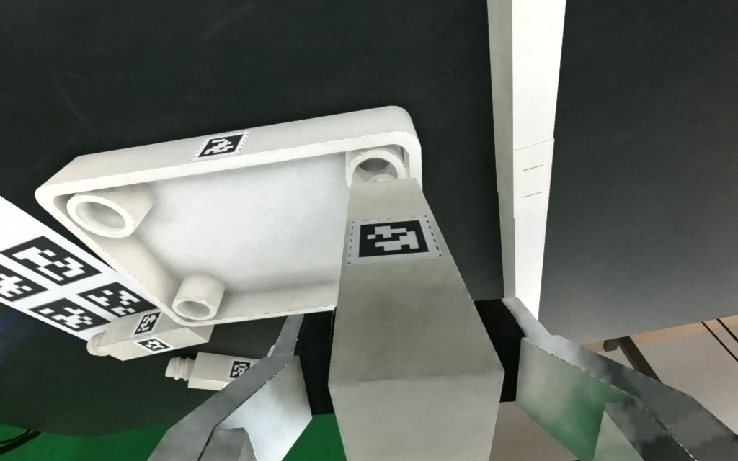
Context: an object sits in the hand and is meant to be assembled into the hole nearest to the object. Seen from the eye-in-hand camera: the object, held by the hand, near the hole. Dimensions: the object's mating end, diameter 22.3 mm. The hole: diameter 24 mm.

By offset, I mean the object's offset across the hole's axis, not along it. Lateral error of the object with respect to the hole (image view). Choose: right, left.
Right

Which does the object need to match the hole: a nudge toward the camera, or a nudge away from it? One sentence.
It needs a nudge toward the camera.

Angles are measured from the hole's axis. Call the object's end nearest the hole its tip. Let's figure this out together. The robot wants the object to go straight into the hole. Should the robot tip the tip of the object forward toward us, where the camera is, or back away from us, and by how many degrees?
Forward toward us, 15 degrees.

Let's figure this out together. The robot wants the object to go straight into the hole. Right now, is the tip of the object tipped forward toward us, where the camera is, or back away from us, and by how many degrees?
Back away from us, 15 degrees.

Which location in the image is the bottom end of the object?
[382, 190]

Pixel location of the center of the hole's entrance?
[374, 177]

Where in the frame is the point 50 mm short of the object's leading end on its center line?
[388, 235]

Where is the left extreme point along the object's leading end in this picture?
[364, 193]

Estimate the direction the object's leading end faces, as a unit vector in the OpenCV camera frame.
[-0.01, -0.48, 0.88]

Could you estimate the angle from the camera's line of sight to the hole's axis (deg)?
34°

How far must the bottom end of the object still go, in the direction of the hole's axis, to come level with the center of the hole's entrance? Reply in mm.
2.5 mm

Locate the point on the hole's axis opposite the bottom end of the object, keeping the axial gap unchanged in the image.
[375, 180]

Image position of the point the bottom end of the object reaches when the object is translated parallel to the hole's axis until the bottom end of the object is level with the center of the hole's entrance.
[382, 188]

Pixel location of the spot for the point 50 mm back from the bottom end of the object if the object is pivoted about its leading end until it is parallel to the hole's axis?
[391, 259]
